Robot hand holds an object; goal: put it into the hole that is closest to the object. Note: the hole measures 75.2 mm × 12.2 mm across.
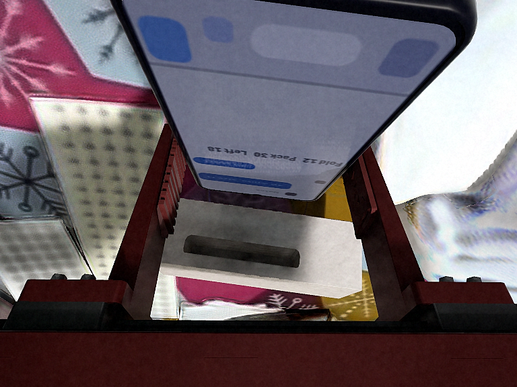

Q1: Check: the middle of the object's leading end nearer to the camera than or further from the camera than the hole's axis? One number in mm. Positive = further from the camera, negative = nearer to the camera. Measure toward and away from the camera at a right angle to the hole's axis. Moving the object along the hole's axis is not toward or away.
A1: +32.3

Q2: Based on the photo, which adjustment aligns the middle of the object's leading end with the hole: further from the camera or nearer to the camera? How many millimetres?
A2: 32.3 mm nearer

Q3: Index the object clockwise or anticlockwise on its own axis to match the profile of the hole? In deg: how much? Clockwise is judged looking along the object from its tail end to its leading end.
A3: 1° clockwise

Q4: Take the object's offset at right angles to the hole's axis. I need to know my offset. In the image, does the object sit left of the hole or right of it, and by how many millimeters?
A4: Right of it, 5.7 mm

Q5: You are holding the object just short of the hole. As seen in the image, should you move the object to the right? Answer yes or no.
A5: No

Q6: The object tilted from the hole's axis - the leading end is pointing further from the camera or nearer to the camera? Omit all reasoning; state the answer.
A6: further

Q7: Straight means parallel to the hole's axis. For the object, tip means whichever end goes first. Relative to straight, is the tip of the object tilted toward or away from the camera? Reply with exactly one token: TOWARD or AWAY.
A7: AWAY

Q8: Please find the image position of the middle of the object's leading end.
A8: x=257, y=190

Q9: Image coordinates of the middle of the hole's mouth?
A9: x=242, y=250

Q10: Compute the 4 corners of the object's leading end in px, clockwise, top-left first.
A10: x=207, y=177, x=308, y=189, x=307, y=202, x=205, y=190

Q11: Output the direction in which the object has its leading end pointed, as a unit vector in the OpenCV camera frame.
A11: [-0.05, 0.25, 0.97]

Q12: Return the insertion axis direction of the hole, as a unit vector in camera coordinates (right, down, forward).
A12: [-0.06, 0.39, 0.92]

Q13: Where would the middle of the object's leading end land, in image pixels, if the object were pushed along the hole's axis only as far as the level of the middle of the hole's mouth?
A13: x=255, y=205

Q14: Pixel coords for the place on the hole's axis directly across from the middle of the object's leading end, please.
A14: x=242, y=240
